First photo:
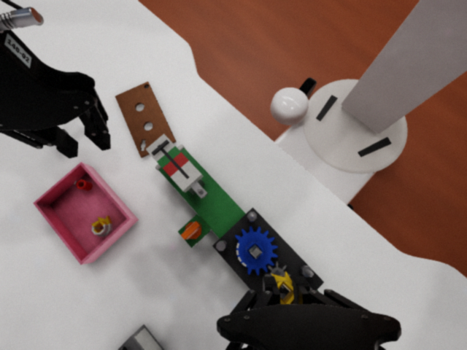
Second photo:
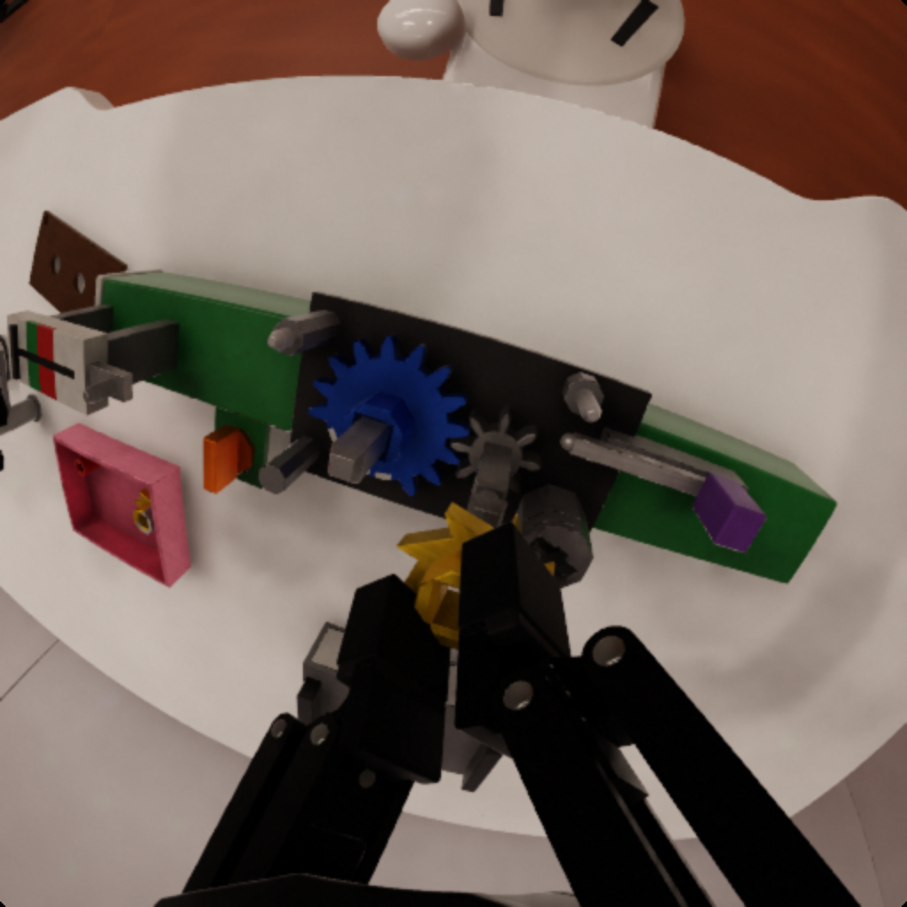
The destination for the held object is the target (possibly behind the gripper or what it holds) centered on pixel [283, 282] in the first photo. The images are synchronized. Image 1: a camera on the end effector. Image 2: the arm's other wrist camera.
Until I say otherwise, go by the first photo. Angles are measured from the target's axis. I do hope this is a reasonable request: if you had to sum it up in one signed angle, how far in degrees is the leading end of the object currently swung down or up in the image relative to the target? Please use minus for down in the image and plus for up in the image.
-9°
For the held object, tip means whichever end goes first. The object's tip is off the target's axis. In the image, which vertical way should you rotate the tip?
Up
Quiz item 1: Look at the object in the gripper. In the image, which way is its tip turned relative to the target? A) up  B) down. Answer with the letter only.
B
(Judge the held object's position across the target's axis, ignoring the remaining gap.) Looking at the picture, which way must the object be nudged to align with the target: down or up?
Up
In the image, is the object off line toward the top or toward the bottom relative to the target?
Toward the bottom
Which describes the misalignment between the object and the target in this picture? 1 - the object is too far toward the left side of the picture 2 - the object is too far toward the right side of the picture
1
